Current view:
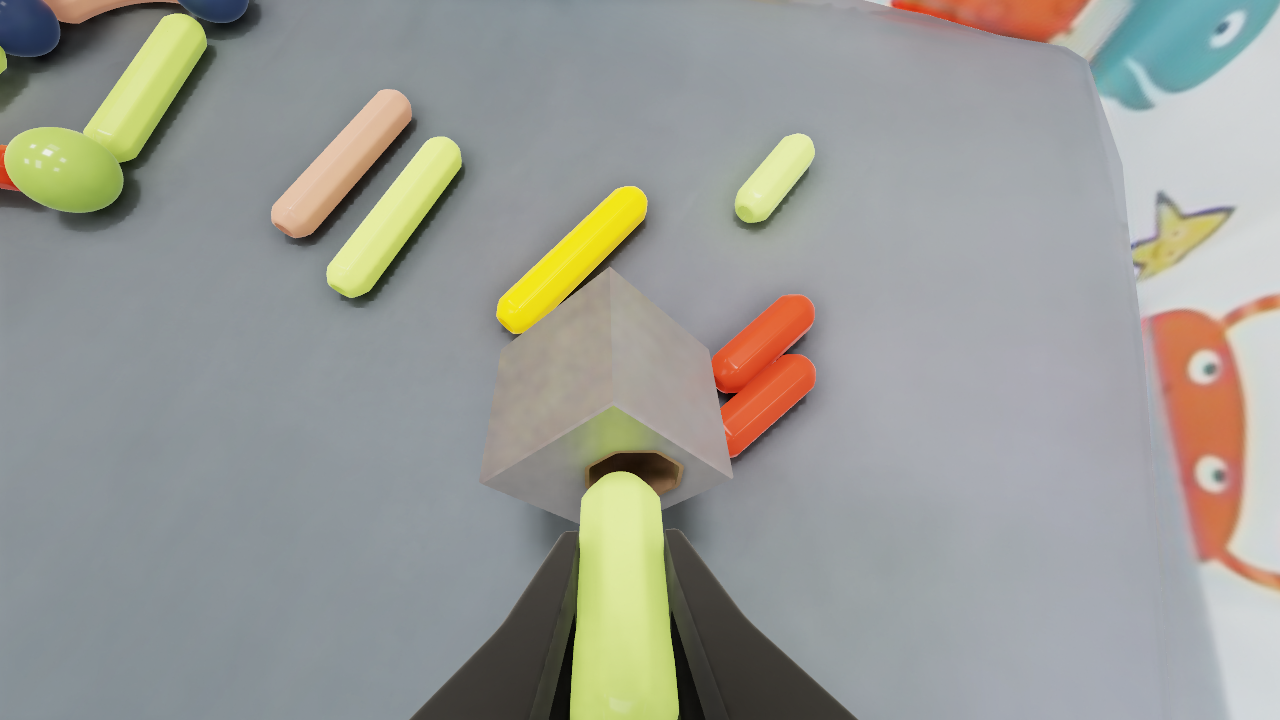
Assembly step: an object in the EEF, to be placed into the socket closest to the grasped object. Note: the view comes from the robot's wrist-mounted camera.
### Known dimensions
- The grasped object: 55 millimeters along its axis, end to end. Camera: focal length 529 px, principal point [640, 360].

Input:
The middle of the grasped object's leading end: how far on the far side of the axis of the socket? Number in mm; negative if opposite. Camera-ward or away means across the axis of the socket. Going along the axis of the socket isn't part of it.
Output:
2

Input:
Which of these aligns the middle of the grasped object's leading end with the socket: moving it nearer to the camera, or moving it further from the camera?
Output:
nearer

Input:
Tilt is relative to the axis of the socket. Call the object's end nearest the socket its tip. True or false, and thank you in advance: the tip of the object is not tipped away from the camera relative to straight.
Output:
False

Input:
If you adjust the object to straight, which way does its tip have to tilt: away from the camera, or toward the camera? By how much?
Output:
Toward the camera, 10 degrees

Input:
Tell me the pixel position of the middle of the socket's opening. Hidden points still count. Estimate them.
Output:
[633, 477]

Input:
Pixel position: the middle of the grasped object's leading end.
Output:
[620, 486]

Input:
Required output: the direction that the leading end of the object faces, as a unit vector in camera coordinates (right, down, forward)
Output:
[-0.04, -0.61, 0.79]

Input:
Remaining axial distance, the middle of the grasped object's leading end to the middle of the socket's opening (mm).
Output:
1 mm

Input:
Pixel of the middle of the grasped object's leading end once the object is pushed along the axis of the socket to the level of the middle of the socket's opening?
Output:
[619, 481]
